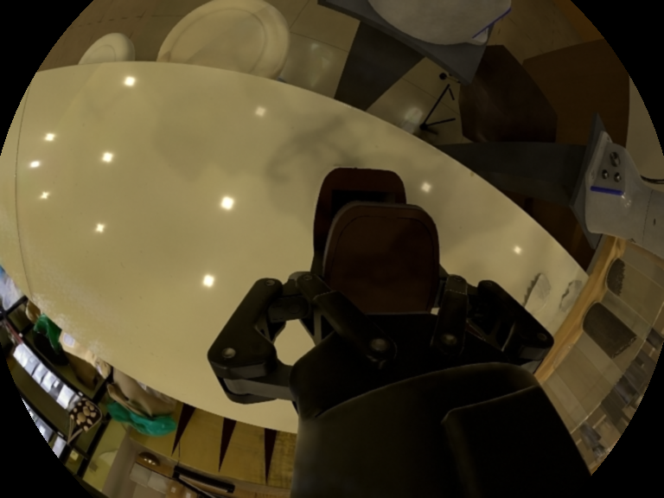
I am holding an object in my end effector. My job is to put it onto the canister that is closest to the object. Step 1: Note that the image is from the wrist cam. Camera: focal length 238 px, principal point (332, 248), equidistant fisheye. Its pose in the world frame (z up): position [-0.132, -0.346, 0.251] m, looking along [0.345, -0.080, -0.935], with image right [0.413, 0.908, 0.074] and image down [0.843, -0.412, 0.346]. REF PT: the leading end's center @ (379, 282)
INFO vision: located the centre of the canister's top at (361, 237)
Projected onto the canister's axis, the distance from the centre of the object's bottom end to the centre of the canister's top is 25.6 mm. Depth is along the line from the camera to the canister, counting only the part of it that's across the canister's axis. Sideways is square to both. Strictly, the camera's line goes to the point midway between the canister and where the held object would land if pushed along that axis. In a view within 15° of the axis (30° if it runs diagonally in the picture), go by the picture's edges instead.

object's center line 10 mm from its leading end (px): (382, 289)
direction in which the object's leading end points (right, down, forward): [0.01, -0.25, 0.97]
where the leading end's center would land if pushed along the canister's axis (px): (370, 265)

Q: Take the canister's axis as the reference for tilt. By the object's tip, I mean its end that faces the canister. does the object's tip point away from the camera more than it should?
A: yes

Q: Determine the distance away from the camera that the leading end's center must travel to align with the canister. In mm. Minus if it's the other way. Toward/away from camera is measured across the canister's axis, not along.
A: -22.1

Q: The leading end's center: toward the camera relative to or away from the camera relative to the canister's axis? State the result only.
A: away

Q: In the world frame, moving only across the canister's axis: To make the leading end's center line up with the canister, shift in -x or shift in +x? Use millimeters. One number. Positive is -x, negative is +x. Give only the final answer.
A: 22.4

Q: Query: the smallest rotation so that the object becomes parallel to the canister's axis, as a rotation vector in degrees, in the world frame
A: [-2, 8, 0]

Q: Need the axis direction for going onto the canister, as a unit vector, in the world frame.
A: [0.00, 0.00, -1.00]
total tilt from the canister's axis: 8 degrees
